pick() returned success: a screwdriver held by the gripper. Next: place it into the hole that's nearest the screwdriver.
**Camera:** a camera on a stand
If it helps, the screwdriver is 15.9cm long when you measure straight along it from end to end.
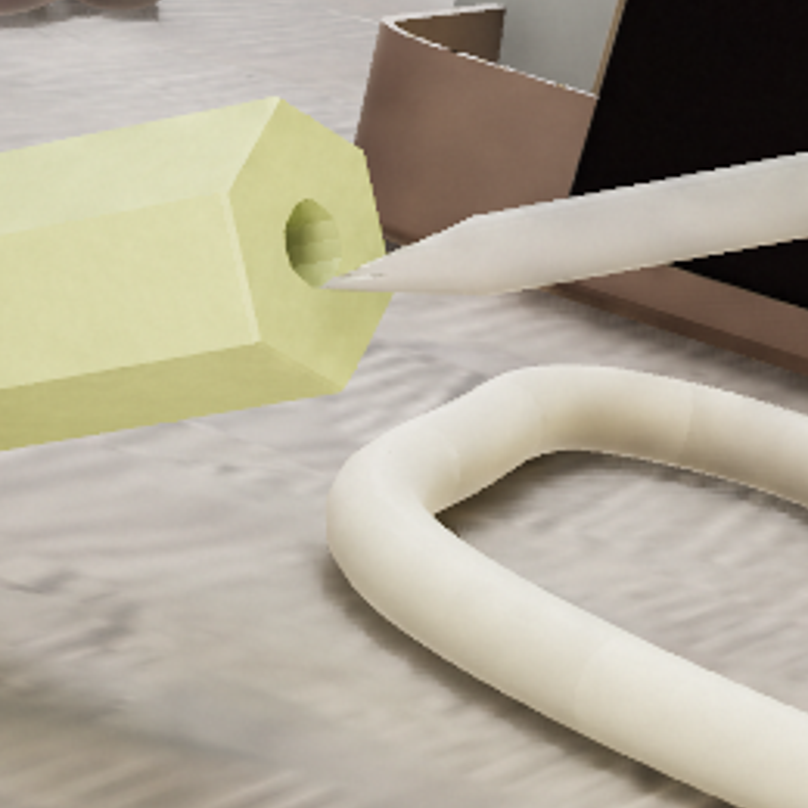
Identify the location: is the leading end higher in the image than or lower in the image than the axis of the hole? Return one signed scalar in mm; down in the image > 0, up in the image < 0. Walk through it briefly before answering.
Leading end at [340, 282], hole at [313, 243]
Gap along the axis ≈ 1.5 mm
Pushed straight in, it lands at [322, 286]
Its miss has a component of 43.5 px down in the image
Scale that way ≈ 13.8 px/mm
Offset = 43.5 / 13.8 = 3.2 mm
Answer: 3.2
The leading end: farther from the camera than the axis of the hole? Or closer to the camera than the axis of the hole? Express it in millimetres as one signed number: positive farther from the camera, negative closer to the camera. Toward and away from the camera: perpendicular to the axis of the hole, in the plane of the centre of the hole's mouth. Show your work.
Leading end at [340, 282], hole at [313, 243]
Gap along the axis ≈ 1.5 mm
Pushed straight in, it lands at [322, 286]
Its miss has a component of 2.2 px farther from the camera
Scale that way ≈ 7.52 px/mm
Offset = 2.2 / 7.52 = 0.3 mm
Answer: 0.3
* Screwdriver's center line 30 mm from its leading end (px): [697, 214]
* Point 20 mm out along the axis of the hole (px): [547, 199]
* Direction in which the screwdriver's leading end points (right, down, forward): [-0.88, 0.20, 0.43]
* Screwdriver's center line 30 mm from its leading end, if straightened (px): [696, 217]
